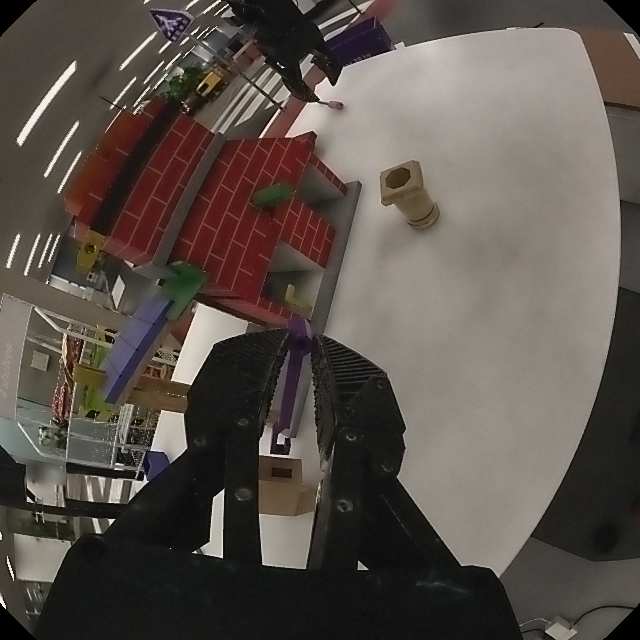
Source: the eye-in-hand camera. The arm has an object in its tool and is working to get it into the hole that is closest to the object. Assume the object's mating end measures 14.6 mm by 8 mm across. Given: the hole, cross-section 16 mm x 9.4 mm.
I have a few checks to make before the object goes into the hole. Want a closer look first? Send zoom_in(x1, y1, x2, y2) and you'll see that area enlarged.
zoom_in(250, 390, 370, 510)
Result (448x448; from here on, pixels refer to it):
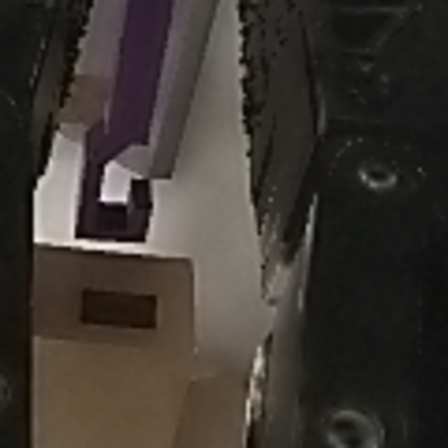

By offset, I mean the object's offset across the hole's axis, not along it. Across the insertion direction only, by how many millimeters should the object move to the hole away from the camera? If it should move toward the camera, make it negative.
-10.6 mm

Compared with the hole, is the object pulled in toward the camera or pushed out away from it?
Pushed out

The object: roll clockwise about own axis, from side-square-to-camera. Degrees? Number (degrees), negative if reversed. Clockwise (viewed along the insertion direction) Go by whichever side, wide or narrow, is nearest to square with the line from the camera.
-8.9

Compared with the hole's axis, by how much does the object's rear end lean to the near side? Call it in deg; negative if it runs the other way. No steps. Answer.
1.5

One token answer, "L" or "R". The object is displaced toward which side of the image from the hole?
L

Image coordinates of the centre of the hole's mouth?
(118, 309)

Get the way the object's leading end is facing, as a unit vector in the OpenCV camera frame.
[-0.19, 0.89, 0.41]

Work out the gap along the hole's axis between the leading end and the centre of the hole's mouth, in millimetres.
14.0 mm

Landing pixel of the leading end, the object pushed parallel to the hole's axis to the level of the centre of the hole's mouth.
(103, 268)
